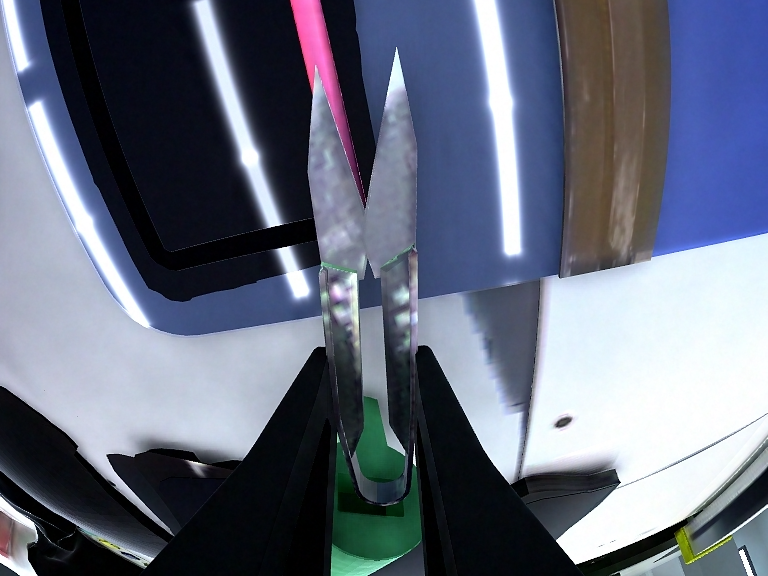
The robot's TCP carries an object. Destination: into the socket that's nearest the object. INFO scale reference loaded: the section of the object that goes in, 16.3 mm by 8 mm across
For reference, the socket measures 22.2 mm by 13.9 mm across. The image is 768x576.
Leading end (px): (383, 495)
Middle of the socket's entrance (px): (371, 495)
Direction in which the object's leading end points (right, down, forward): [0.03, 0.93, 0.37]
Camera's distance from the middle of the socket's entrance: 12.7 cm
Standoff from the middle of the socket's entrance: 11.6 mm
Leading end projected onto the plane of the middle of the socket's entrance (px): (370, 509)

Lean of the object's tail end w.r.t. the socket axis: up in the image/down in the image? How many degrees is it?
Up, 12°

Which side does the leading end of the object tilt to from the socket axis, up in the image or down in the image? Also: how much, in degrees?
Down, 12°

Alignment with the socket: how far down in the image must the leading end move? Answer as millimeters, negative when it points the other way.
-5.0

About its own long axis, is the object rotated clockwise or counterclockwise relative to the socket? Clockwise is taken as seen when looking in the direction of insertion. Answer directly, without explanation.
Clockwise

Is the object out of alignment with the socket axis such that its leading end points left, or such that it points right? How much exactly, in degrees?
Right, 22°

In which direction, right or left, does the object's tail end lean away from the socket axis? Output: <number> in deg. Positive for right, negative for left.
-22
